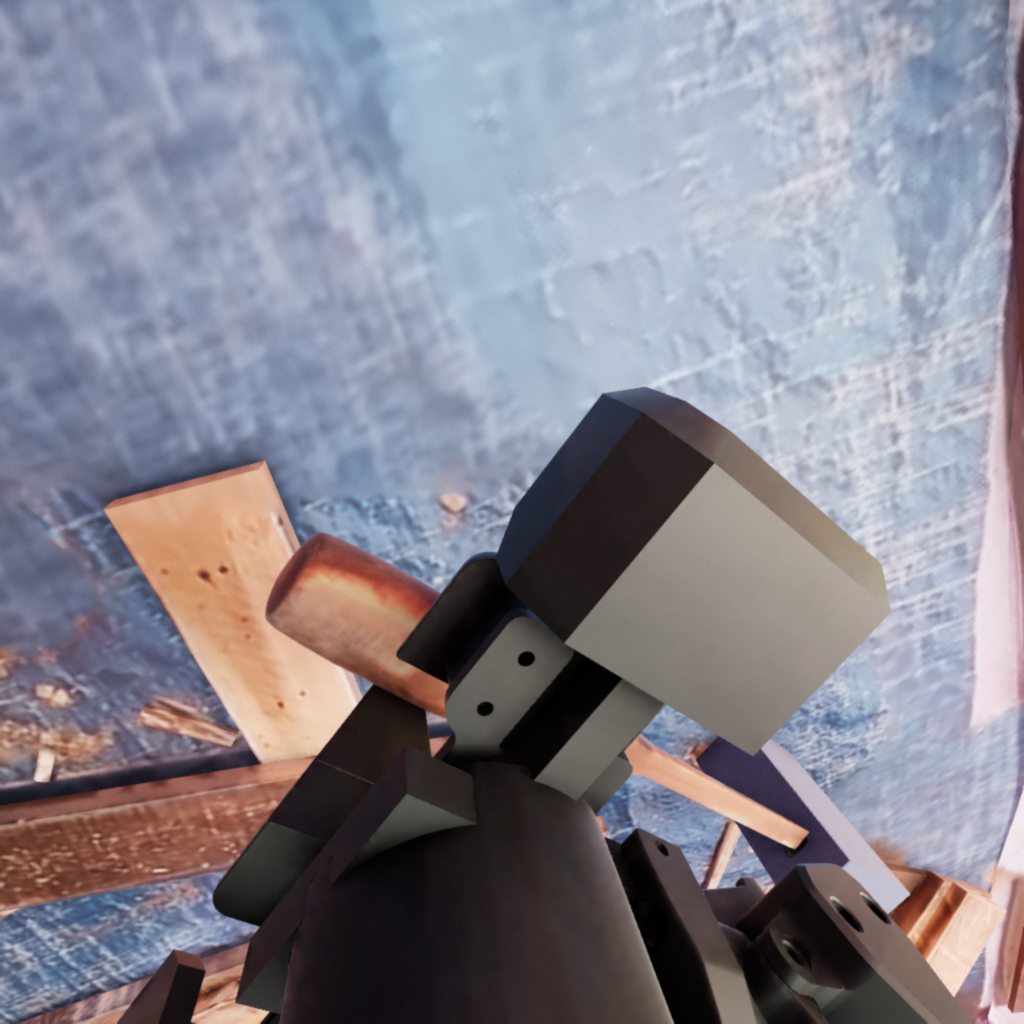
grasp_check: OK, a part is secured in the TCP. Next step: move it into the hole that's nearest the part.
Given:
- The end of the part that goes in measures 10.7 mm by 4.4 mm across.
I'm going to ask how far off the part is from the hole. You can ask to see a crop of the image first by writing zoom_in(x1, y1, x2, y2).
zoom_in(750, 770, 870, 890)
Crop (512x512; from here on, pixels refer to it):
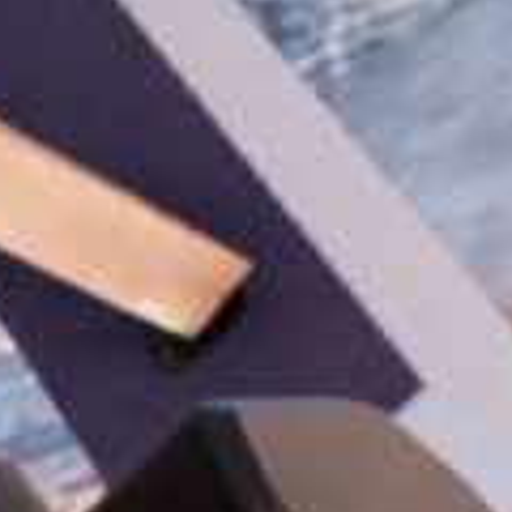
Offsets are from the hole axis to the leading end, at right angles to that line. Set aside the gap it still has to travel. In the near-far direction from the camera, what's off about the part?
It's too near the camera.
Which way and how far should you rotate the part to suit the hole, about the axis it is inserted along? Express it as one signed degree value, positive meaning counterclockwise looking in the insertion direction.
-6.2°
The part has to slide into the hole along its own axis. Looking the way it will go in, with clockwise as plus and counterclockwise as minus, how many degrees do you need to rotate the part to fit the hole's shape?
+6.2°
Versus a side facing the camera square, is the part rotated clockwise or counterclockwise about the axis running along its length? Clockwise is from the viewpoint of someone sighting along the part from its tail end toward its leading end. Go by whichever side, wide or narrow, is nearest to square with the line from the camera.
Clockwise
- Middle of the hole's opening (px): x=195, y=318
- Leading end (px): x=219, y=299
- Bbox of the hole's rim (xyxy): [149, 270, 241, 368]
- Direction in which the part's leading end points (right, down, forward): [0.77, 0.53, 0.37]
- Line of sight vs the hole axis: 32.7°
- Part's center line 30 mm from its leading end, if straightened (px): x=50, y=206
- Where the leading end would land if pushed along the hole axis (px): x=256, y=320
